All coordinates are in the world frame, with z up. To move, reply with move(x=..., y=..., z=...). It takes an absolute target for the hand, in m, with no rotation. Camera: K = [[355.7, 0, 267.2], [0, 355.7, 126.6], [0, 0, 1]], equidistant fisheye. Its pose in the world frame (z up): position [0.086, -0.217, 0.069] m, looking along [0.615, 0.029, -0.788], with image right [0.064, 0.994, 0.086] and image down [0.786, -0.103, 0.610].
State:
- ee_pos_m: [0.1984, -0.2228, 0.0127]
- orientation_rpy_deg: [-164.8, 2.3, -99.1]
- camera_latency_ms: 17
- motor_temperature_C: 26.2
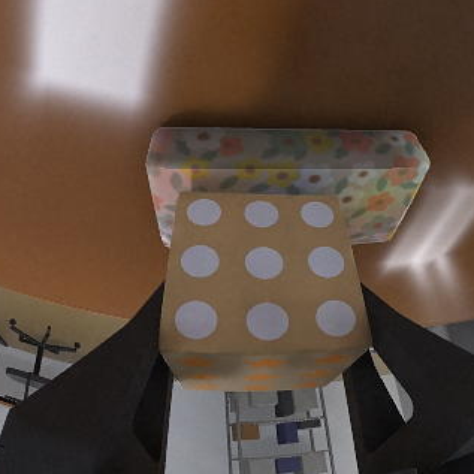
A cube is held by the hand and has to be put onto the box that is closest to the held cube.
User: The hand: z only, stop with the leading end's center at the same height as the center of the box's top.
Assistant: move(x=0.1984, y=-0.2228, z=0.0065)
